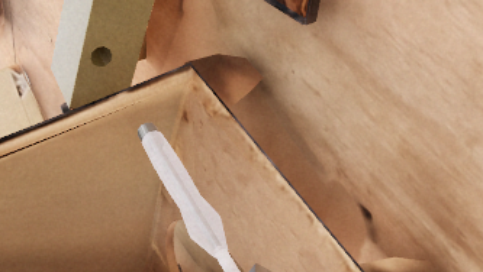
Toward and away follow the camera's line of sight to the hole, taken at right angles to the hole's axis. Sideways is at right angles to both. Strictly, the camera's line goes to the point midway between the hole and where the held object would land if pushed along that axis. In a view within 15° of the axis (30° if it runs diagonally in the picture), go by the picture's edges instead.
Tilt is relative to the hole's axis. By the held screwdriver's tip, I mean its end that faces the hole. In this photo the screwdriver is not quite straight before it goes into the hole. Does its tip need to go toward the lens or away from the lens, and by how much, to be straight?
Away from the lens, 4°

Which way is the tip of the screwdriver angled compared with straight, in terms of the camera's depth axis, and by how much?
Toward the camera, 4°
